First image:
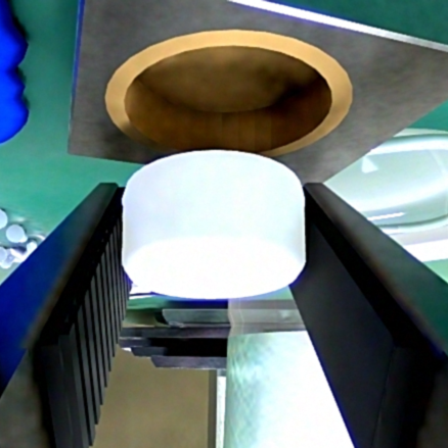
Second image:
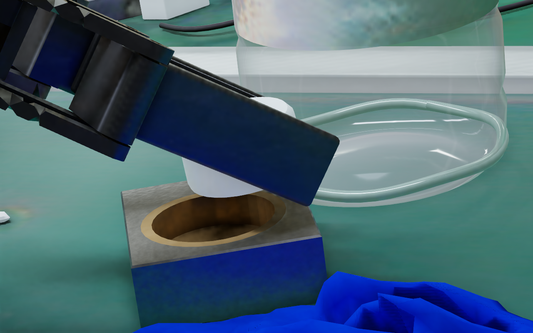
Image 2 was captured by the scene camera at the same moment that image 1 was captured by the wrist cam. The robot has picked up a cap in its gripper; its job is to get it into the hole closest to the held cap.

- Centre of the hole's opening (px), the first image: [226, 111]
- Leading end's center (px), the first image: [212, 197]
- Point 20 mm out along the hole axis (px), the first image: [224, 218]
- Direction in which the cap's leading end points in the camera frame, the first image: [0.01, -0.97, 0.26]
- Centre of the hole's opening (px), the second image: [213, 216]
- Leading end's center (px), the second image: [247, 171]
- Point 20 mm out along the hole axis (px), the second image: [203, 153]
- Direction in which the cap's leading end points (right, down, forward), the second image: [0.23, 0.90, 0.36]
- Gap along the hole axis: 11.8 mm
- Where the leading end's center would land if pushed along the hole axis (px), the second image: [252, 208]
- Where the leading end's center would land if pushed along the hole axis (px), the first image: [213, 142]
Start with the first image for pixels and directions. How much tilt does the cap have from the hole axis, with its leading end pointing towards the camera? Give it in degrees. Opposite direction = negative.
-6
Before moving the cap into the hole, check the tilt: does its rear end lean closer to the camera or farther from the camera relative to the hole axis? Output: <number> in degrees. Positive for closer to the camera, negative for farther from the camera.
6
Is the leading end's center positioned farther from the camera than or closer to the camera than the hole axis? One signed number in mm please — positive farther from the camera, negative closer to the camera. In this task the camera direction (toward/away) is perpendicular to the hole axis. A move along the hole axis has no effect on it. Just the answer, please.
11.9
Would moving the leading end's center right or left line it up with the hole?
Right
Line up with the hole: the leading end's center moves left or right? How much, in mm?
Right, 2.4 mm
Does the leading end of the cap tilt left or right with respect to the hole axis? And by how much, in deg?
Left, 1°
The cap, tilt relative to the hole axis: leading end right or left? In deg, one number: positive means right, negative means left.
-1
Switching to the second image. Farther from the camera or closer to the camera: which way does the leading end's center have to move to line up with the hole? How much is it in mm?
Closer, 2.2 mm
